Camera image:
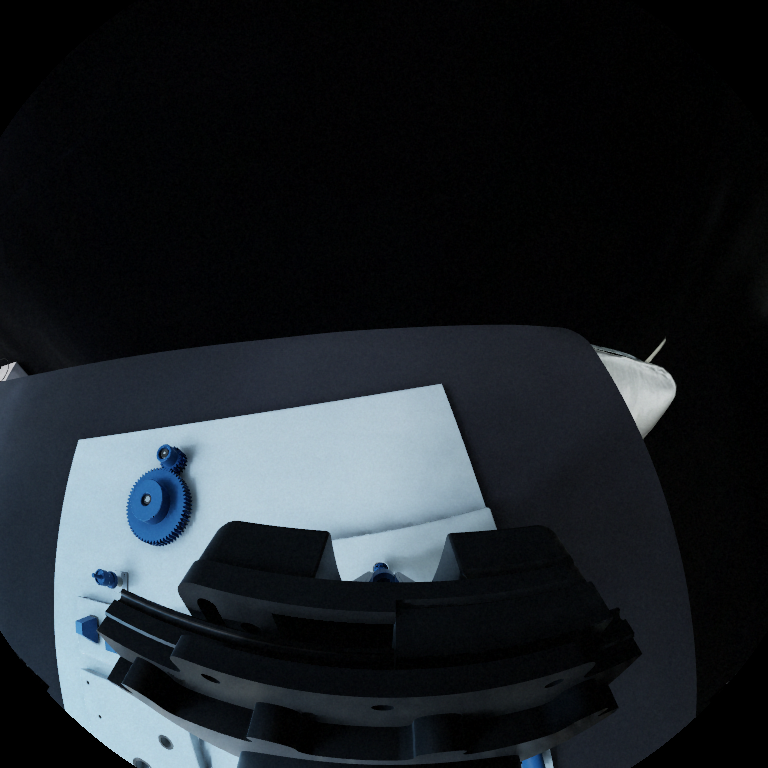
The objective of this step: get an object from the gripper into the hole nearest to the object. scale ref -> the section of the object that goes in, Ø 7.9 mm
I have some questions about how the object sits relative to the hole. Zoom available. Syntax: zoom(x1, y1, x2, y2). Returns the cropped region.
zoom(330, 530, 430, 630)
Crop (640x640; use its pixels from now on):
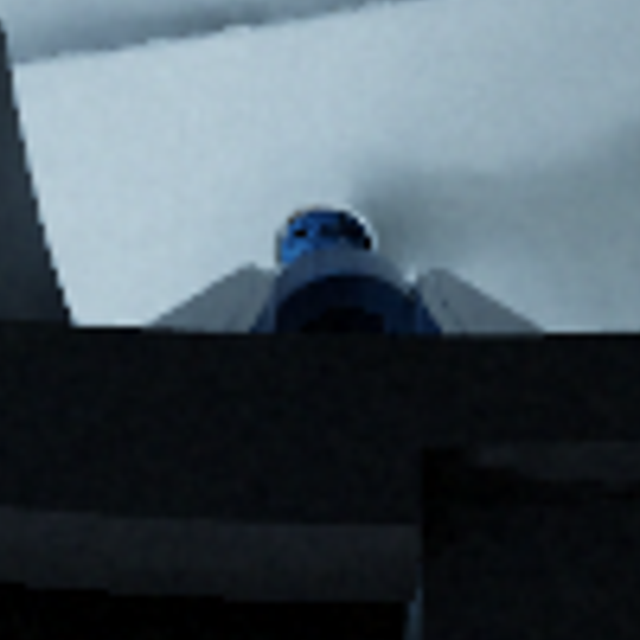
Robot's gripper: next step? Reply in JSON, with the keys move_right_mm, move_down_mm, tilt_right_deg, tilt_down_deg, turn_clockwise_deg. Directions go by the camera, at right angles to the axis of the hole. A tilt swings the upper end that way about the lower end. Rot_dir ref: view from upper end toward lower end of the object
{"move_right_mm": -0.2, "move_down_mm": -0.2, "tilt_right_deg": -4, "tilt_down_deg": -21, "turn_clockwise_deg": 0}
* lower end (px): (326, 247)
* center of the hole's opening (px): (325, 249)
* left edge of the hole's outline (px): (275, 249)
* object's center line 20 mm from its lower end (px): (339, 315)
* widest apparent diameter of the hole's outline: 99 px
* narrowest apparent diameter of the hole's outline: 93 px
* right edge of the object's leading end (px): (371, 246)
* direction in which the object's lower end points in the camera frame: [-0.06, 0.29, 0.95]
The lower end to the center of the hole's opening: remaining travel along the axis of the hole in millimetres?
Unclear from nearly end-on: roughly 0 to 18 mm. A side view would settle it.
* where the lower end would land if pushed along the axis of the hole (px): (327, 251)
